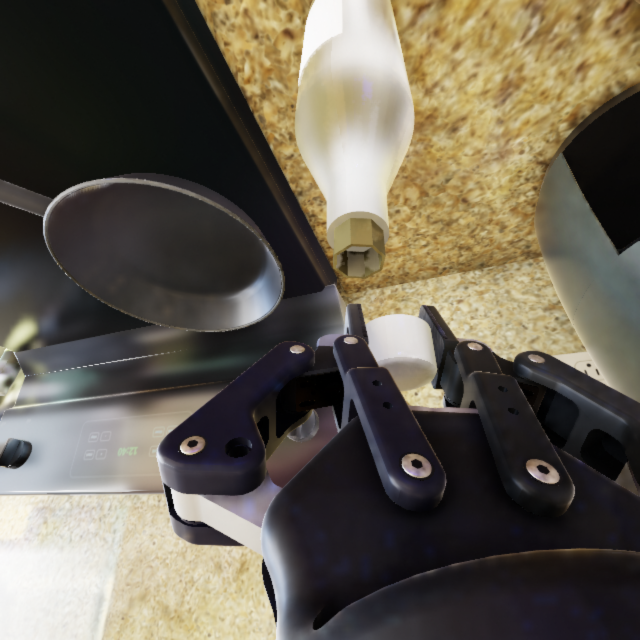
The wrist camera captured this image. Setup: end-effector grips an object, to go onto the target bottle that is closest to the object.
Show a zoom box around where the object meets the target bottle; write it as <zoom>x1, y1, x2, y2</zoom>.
<zoom>320, 210, 510, 400</zoom>
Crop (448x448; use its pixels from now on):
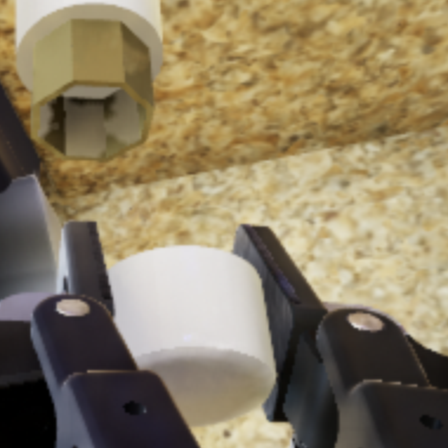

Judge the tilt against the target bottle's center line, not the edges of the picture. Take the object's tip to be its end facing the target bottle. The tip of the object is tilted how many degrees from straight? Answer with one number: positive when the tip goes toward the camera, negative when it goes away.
-4°

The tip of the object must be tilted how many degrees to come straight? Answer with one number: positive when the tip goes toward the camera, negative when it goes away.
+4°

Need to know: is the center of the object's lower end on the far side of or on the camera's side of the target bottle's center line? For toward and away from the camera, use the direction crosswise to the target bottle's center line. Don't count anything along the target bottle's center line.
far side

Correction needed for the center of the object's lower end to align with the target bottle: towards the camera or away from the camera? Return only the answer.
towards

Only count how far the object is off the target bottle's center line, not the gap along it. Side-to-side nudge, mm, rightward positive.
-13 mm
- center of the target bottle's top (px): (91, 123)
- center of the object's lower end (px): (174, 296)
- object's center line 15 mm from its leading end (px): (183, 368)
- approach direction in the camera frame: [0.03, -0.84, 0.53]
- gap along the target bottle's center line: 35 mm
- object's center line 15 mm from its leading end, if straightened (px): (182, 371)
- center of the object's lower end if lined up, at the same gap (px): (97, 273)
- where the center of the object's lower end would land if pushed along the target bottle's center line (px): (160, 150)
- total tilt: 4°
